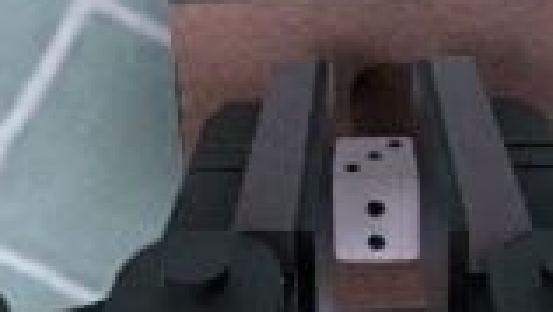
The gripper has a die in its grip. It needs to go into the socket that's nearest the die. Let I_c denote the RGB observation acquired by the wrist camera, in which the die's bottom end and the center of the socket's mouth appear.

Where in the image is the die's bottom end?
(374, 172)

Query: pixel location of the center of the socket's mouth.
(418, 123)

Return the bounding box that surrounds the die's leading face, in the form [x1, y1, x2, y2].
[328, 131, 419, 210]

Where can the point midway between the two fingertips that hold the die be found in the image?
(375, 160)

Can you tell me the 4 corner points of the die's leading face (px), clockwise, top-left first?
(328, 133), (418, 131), (419, 209), (332, 210)

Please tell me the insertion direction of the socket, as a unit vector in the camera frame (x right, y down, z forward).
[-0.02, -0.29, 0.96]

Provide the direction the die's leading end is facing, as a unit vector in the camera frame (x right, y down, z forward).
[0.05, -0.32, 0.94]

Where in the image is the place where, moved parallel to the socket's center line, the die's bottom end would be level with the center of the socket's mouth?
(370, 149)

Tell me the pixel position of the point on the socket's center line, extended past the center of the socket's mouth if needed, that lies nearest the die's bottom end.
(424, 144)

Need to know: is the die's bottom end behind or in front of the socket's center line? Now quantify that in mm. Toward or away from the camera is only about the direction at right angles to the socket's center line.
behind, 2 mm

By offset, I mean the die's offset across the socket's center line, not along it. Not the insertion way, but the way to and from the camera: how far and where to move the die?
2 mm closer to the camera

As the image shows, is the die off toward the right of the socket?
No

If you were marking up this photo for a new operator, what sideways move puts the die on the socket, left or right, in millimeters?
Right, 7 mm

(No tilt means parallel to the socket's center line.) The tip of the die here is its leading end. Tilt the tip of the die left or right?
Left

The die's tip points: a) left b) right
b
